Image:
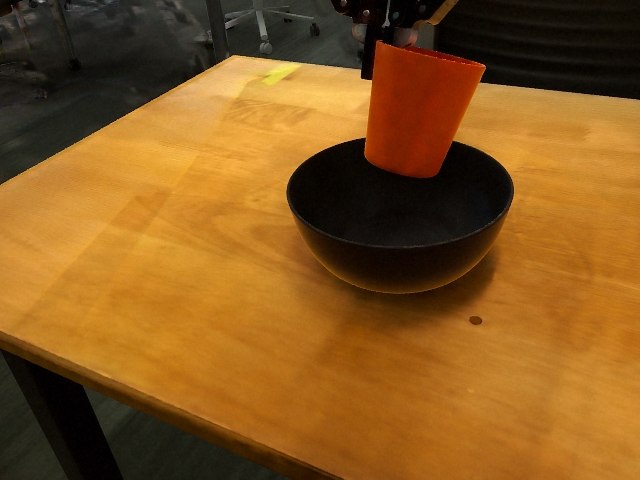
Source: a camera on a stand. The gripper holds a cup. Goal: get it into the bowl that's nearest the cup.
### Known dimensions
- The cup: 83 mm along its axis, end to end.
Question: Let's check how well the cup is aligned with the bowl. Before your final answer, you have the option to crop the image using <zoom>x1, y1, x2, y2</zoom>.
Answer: <zoom>220, 0, 600, 380</zoom>
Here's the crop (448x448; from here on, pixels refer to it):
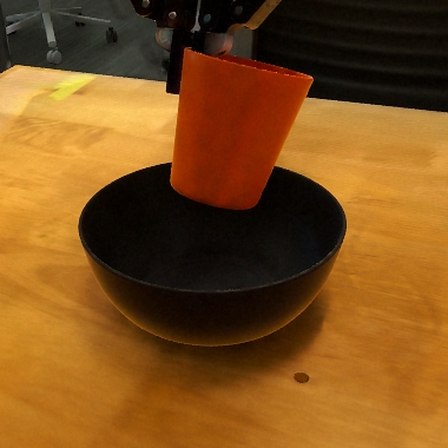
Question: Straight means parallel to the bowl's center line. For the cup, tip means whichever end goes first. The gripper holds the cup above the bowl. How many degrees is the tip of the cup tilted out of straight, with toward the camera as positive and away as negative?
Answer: +14°
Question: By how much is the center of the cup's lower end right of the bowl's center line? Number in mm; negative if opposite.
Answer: 1.9
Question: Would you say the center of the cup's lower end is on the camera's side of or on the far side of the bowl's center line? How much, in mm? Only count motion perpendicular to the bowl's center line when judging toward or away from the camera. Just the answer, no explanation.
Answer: 0.8 mm to the camera's side
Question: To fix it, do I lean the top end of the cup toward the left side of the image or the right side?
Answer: Left side
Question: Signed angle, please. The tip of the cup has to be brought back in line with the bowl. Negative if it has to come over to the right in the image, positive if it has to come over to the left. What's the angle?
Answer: -15°
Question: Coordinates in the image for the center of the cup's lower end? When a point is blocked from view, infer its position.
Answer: (212, 196)
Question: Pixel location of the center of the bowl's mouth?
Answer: (209, 215)
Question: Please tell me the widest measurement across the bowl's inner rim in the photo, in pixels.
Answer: 262
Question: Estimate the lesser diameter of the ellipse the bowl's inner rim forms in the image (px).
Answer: 130
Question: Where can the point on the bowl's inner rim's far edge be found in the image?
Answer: (209, 159)
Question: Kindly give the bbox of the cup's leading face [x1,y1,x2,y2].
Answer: [171, 182, 253, 211]
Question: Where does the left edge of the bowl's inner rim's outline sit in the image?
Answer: (82, 216)
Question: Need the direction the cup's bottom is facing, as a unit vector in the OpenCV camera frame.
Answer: [-0.21, 0.90, 0.37]
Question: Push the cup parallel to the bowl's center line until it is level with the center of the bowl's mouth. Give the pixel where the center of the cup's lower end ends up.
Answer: (212, 215)
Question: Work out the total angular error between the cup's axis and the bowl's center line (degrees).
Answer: 20
